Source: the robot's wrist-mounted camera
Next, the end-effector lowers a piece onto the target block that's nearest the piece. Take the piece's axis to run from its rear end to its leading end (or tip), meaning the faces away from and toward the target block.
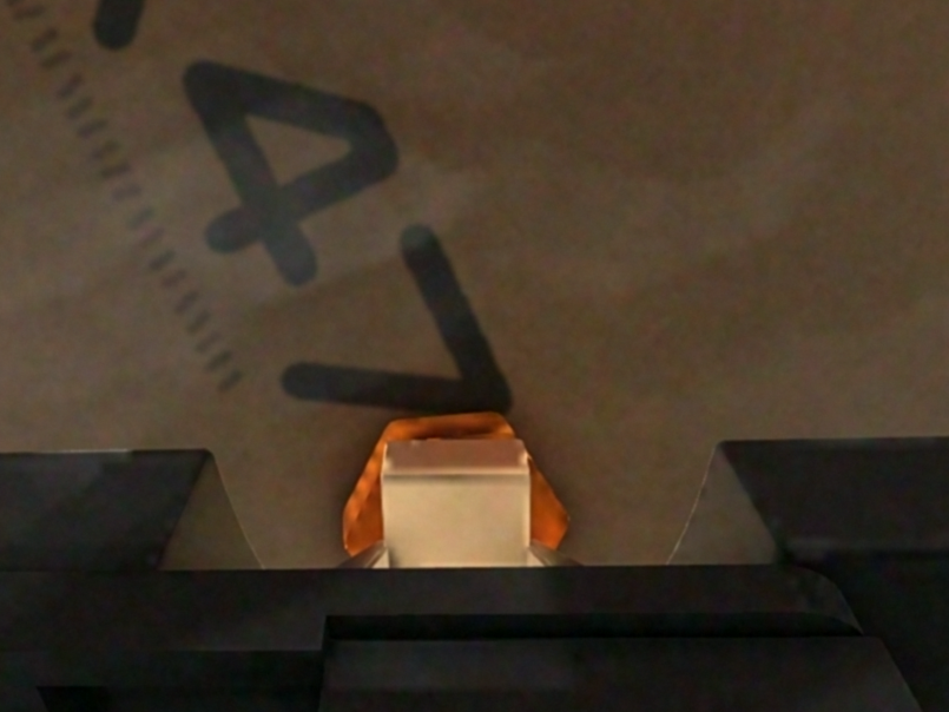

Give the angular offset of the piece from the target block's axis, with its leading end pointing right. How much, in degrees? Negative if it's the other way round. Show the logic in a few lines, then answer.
Leading end at x=456, y=558
10 mm back along its center line: x=457, y=588
If it were straight, that would be at x=465, y=584
The difference has a component of 8.2 px left
At about 4.85 px/mm, that's 8.2 / 4.85 = 1.7 mm
Its rear end leans asin(1.7 / 10) = 10° that way, so its leading end points right
So: 10
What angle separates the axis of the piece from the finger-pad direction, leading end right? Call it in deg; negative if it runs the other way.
0
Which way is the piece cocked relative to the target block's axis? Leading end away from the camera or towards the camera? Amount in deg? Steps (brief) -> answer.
Leading end at x=456, y=558
10 mm back along its center line: x=457, y=588
If it were straight, that would be at x=465, y=584
The difference has a component of 2.1 px away from the camera
At about 4.45 px/mm, that's 2.1 / 4.45 = 0.5 mm
Its rear end leans asin(0.5 / 10) = 3° that way, so its leading end points towards the camera
So: 3° towards
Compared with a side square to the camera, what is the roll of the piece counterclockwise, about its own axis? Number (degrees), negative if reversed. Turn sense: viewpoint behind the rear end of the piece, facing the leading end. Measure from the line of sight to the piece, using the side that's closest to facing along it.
-1
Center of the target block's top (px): x=458, y=533
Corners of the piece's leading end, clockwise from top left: x=385, y=438, x=523, y=436, x=523, y=671, x=396, y=670
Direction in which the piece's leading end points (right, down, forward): [0.05, -0.23, 0.97]
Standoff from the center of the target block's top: 11.2 mm
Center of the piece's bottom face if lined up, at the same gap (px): x=467, y=558
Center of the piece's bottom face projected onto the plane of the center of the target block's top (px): x=448, y=533
